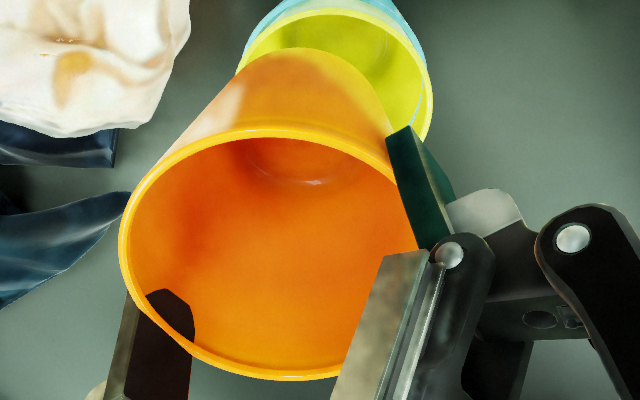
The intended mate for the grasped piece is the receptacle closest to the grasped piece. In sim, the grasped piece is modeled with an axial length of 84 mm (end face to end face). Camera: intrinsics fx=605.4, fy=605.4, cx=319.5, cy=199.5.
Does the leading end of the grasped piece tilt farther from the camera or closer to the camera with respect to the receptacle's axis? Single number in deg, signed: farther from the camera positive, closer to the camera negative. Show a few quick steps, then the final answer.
If it were straight, the grasped piece would be seen about 27° from end-on
It's seen about 26° from end-on
Its back end leans 27 - 26 = 1° closer to the camera, so its leading end points farther from the camera
=> 1
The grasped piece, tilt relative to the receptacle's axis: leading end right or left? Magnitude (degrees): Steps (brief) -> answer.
Leading end at (302, 120)
50 mm back along its center line: (290, 197)
If it were straight, that would be at (286, 198)
The difference has a component of 4.1 px right
At about 3.48 px/mm, that's 4.1 / 3.48 = 1.2 mm
Its back end leans asin(1.2 / 50) = 1° that way, so its leading end points left
=> left, 1°
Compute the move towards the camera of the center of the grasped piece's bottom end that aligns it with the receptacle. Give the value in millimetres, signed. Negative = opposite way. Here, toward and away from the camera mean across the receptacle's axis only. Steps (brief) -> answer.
Leading end at (302, 120), receptacle at (331, 109)
Gap along the axis ≈ 19.5 mm
Pushed straight in, it lands at (306, 98)
Its miss has a component of 7.6 px closer to the camera
Scale that way ≈ 2.39 px/mm
Offset = 7.6 / 2.39 = 3.2 mm
=> -3.2
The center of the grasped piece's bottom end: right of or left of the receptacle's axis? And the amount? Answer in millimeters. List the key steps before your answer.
Leading end at (302, 120), receptacle at (331, 109)
Gap along the axis ≈ 19.5 mm
Pushed straight in, it lands at (306, 98)
Its miss has a component of 25.8 px left
Scale that way ≈ 2.6 px/mm
Offset = 25.8 / 2.6 = 9.9 mm
=> left, 9.9 mm
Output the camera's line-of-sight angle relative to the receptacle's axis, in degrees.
25°
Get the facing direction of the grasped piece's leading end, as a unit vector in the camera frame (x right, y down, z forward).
[0.04, -0.55, 0.84]
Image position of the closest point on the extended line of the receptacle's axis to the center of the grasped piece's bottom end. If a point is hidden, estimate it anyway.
(328, 133)
